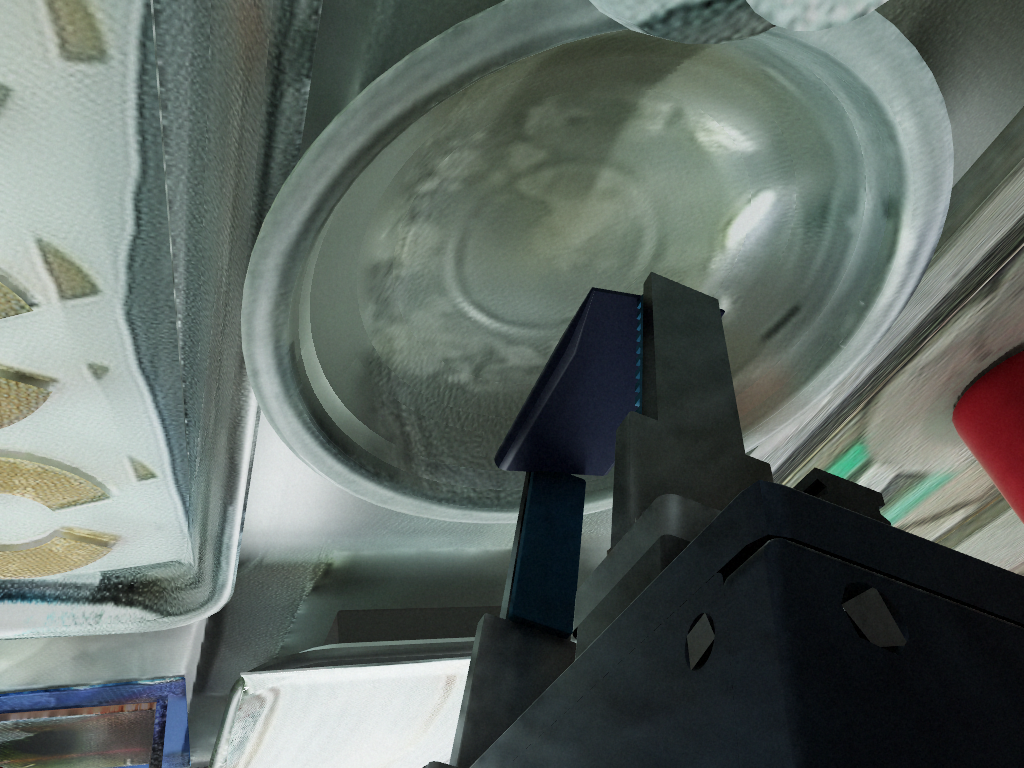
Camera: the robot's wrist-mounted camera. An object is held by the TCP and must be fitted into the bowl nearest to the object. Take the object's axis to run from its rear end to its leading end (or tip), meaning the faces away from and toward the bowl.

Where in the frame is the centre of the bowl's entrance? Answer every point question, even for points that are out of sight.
[609, 336]
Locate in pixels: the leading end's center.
[592, 391]
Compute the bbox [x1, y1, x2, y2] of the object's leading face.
[493, 301, 704, 459]
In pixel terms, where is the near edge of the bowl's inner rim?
[509, 65]
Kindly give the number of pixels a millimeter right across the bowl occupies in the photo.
3.3
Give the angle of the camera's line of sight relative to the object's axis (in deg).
53°
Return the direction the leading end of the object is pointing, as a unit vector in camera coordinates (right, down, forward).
[-0.19, -0.75, 0.64]
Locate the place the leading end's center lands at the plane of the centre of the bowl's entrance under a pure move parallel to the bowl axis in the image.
[564, 315]
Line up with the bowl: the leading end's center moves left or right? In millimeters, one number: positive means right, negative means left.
10.1
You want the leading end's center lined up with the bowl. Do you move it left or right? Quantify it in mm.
right, 10.1 mm
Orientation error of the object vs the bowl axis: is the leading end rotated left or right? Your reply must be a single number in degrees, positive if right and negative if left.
1
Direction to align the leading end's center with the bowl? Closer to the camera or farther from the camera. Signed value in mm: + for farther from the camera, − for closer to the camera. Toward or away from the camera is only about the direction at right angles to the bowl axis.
16.0
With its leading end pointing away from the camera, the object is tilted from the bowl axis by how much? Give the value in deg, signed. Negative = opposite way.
0
